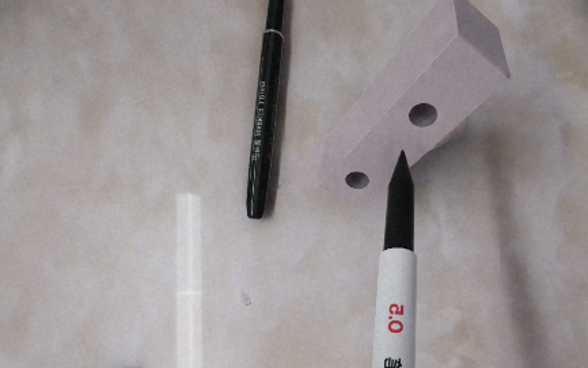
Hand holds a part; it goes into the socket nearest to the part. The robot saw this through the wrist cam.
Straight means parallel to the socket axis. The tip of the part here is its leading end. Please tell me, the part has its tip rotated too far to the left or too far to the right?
Too far to the right.

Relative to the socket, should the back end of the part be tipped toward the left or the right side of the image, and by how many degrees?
Toward the right side, 2 degrees

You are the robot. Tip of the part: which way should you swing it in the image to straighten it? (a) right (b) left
b

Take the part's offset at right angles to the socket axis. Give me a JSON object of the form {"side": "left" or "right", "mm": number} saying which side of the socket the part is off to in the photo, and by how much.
{"side": "left", "mm": 7}

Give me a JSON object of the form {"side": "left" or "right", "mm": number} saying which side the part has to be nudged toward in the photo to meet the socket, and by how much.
{"side": "right", "mm": 7}

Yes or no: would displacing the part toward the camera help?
Yes

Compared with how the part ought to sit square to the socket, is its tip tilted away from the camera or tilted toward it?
Toward it

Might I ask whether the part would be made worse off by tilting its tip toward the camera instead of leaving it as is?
Yes

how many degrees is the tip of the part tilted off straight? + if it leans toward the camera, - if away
+4°
